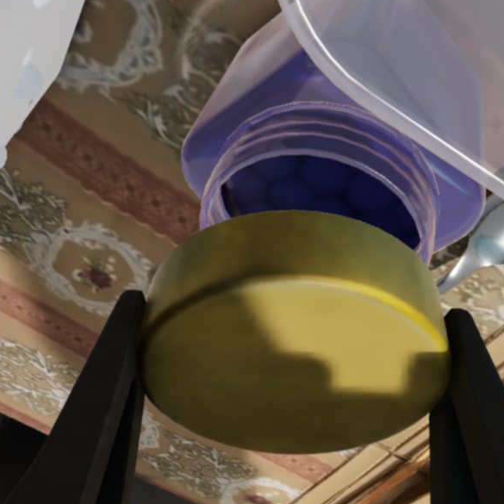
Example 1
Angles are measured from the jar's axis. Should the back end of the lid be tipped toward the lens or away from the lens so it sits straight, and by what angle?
Toward the lens, 2°

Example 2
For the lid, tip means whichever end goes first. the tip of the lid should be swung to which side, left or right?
right
